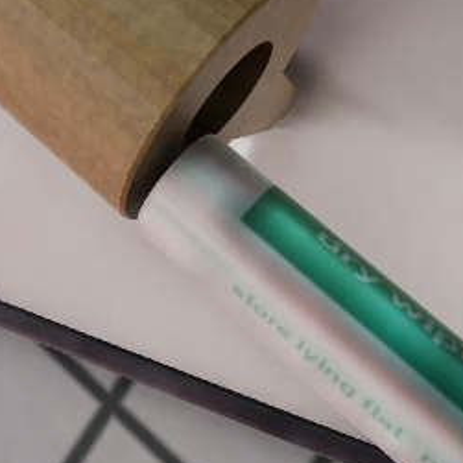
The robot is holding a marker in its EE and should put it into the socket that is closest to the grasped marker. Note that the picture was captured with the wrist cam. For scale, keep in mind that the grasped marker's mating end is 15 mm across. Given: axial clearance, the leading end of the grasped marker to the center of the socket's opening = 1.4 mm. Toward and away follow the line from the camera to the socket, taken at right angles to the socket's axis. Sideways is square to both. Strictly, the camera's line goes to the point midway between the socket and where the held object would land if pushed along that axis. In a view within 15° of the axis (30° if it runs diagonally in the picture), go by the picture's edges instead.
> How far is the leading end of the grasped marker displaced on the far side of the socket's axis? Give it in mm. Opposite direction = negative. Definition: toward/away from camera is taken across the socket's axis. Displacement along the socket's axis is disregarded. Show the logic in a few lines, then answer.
Leading end at (172, 176), socket at (227, 98)
Gap along the axis ≈ 1.4 mm
Pushed straight in, it lands at (163, 169)
Its miss has a component of 5.8 px toward the camera
Scale that way ≈ 1.74 px/mm
Offset = 5.8 / 1.74 = 3.3 mm
Final answer: -3.3
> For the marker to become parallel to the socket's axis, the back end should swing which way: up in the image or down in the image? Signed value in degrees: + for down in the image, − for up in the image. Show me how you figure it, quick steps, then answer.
Leading end at (172, 176)
30 mm back along its center line: (362, 340)
If it were straight, that would be at (362, 340)
The difference has a component of 0.3 px down in the image
At about 8.82 px/mm, that's 0.3 / 8.82 = 0.0 mm
Its back end leans asin(0.0 / 30) = 0° that way
Final answer: 0
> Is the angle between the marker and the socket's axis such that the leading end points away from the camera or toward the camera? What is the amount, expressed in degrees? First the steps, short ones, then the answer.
If it were straight, the marker would be seen about 77° from end-on
It's seen about 78° from end-on
Its back end leans 78 - 77 = 1° away from the camera, so its leading end points toward the camera
Final answer: 1° toward
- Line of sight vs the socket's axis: 77°
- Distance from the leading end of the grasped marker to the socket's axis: 12.5 mm
